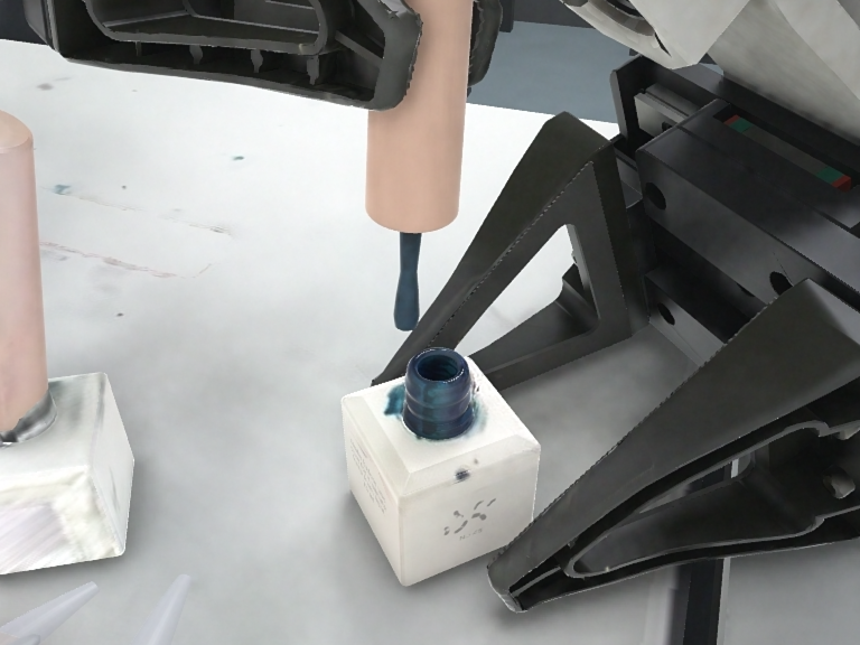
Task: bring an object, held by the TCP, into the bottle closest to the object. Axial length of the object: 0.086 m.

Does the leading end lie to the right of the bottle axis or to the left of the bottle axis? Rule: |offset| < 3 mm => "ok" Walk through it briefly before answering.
Leading end at (405, 328), bottle at (437, 365)
Gap along the axis ≈ 5.2 mm
Pushed straight in, it lands at (406, 349)
Its miss has a component of 31.5 px to the left
Scale that way ≈ 5.39 px/mm
Offset = 31.5 / 5.39 = 5.8 mm
So: left
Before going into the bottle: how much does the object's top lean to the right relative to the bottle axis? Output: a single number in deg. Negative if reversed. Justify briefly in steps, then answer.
Leading end at (405, 328)
50 mm back along its center line: (419, 60)
If it were straight, that would be at (398, 62)
The difference has a component of 20.9 px to the right
At about 6.79 px/mm, that's 20.9 / 6.79 = 3.1 mm
Its top leans asin(3.1 / 50) = 4° that way, so its leading end points to the left
So: 4
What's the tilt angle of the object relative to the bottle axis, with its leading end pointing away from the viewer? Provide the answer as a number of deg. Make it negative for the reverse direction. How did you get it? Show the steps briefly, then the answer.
Leading end at (405, 328)
50 mm back along its center line: (419, 60)
If it were straight, that would be at (398, 62)
The difference has a component of 2.5 px away from the viewer
At about 2.55 px/mm, that's 2.5 / 2.55 = 1.0 mm
Its top leans asin(1.0 / 50) = 1° that way, so its leading end points toward the viewer
So: -1
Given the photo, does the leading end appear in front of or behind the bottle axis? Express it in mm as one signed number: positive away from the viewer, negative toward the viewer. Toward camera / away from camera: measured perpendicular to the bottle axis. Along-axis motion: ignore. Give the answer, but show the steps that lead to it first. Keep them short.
Leading end at (405, 328), bottle at (437, 365)
Gap along the axis ≈ 5.2 mm
Pushed straight in, it lands at (406, 349)
Its miss has a component of 15.8 px away from the viewer
Scale that way ≈ 3.52 px/mm
Offset = 15.8 / 3.52 = 4.5 mm
So: 4.5
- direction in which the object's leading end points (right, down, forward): [-0.06, 0.80, 0.60]
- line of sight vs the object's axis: 52 degrees
